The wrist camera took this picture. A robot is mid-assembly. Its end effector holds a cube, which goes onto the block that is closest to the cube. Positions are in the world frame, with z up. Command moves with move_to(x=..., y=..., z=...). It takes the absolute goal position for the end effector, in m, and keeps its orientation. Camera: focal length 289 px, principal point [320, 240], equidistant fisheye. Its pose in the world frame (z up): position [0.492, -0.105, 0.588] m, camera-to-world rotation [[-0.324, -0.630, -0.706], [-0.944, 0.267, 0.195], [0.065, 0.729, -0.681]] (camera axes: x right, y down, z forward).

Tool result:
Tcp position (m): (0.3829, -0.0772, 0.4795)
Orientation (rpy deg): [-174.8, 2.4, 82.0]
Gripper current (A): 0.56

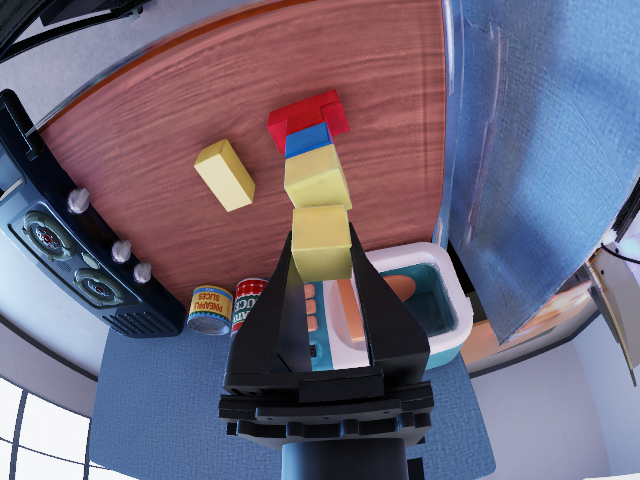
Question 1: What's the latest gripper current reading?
0.56 A
